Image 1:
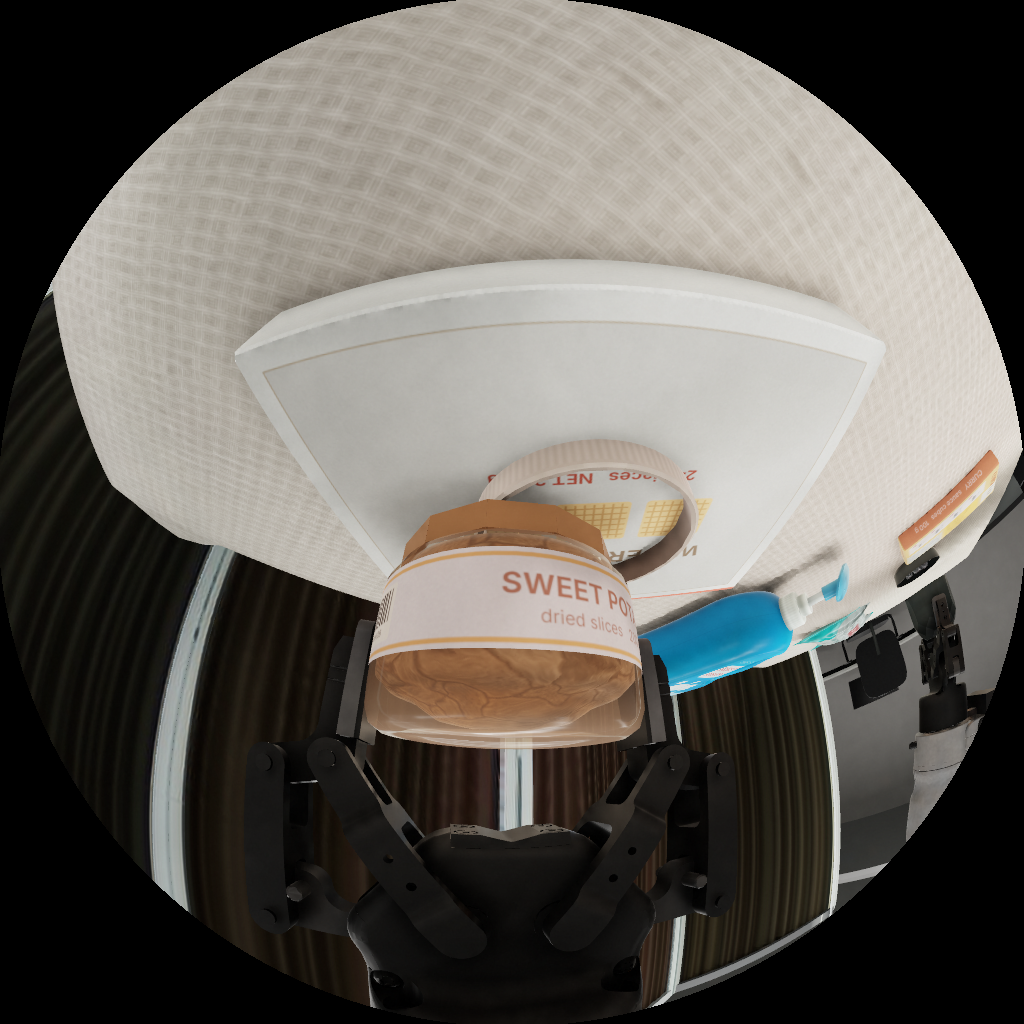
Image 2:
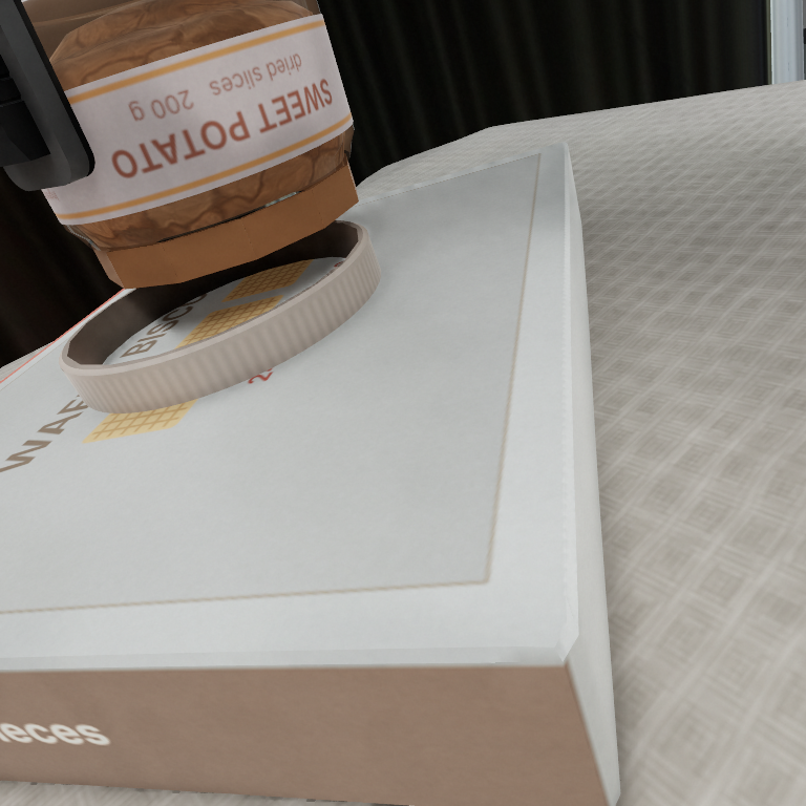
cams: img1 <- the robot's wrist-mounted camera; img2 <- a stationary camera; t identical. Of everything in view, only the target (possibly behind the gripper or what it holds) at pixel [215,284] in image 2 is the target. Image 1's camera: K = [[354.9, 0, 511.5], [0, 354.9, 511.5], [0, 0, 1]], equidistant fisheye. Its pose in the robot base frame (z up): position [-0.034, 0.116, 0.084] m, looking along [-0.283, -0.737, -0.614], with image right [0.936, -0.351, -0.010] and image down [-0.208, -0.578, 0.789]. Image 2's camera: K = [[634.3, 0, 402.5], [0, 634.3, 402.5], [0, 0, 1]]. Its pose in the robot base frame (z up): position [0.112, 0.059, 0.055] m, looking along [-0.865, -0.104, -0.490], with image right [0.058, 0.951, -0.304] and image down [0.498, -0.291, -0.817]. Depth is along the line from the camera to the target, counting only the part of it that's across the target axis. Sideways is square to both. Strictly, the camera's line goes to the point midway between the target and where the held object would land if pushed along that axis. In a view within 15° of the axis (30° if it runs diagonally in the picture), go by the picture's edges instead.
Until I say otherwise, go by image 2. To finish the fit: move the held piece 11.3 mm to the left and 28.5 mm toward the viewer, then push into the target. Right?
Not yet. Swing the held piece's rear end 2.0° to the left, pivoting on its leading end. Then make that move, and push it straight in.
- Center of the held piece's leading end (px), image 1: (507, 568)
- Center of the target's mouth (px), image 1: (588, 545)
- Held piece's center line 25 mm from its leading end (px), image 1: (506, 631)
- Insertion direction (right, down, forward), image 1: [0.01, -0.79, 0.61]
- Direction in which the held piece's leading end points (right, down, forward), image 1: [0.01, -0.76, 0.65]
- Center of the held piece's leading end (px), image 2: (237, 231)
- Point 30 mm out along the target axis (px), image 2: (157, 166)
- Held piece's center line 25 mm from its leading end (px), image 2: (200, 143)
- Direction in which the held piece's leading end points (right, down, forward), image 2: [0.26, 0.82, 0.51]
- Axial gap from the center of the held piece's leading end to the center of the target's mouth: 4.9 mm
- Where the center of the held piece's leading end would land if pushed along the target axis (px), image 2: (244, 246)
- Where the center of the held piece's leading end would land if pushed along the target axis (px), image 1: (507, 556)

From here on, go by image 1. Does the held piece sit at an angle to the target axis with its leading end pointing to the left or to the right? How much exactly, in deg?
0.2° left
